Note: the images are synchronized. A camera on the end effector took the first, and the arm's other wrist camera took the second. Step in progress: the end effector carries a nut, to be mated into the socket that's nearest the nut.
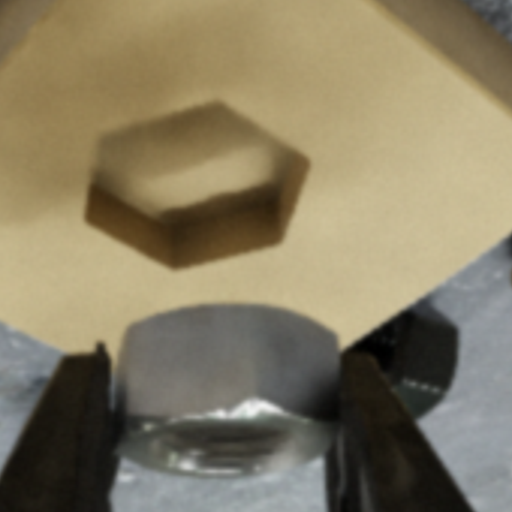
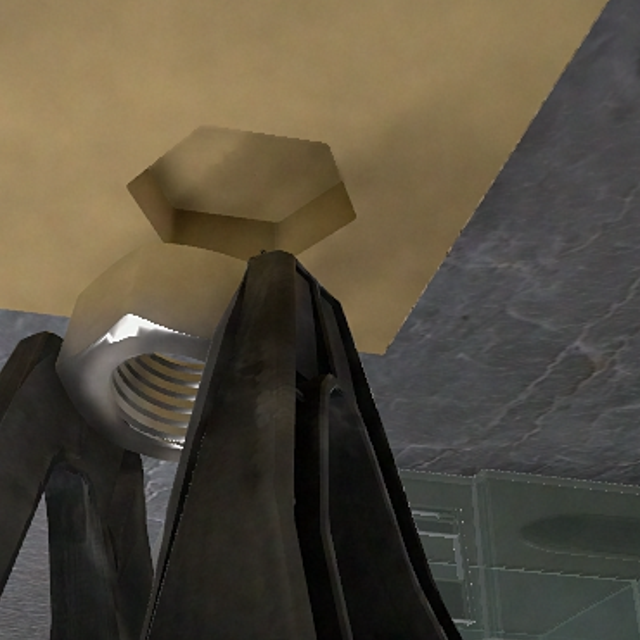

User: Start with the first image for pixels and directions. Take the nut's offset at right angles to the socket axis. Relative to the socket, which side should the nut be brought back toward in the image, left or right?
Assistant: Left
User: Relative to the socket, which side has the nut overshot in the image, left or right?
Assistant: Right
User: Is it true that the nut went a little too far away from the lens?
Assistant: Yes
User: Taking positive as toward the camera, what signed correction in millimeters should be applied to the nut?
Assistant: +6 mm
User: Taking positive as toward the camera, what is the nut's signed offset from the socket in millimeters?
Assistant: -6 mm
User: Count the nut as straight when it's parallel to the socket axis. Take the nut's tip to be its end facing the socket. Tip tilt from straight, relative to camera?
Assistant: 12.0° toward the camera.
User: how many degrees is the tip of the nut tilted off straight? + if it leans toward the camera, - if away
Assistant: +12.0°
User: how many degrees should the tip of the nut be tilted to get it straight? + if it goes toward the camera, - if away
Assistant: -12.0°
